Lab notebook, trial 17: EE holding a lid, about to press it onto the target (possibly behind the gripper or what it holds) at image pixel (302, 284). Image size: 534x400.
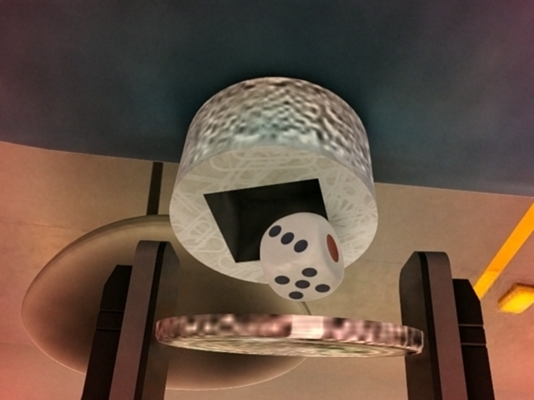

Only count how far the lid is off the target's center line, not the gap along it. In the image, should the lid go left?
No

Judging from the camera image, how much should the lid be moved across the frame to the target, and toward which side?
3.3 mm toward the right

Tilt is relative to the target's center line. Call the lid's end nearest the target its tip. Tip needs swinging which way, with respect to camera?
Away from the camera.

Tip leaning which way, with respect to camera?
Toward the camera.

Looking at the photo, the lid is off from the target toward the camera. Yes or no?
Yes

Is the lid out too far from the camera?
No

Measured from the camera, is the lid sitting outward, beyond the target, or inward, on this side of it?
Inward
